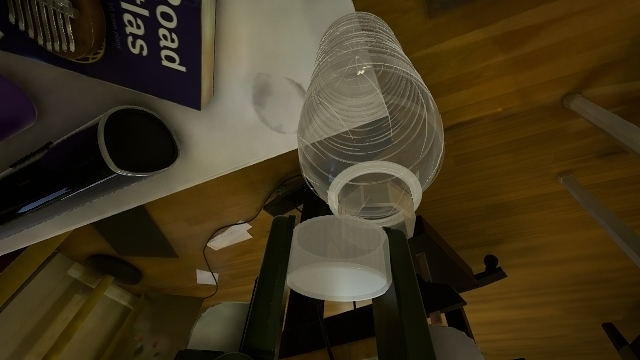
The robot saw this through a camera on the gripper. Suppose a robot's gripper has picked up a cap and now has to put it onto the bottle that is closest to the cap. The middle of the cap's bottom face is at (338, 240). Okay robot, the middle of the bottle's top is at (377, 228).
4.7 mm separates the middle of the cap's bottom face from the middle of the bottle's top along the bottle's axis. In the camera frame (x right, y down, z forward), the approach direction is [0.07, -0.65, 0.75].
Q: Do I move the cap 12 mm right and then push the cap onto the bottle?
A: Not yet. Swing the cap's tail end 8.6 degrees closer to the camera, pivoting on its leading end. Then make that move, and guide it straight on.
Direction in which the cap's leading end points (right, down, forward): [0.05, -0.76, 0.65]
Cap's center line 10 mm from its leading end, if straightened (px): (338, 271)
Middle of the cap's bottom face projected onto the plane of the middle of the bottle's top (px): (338, 228)
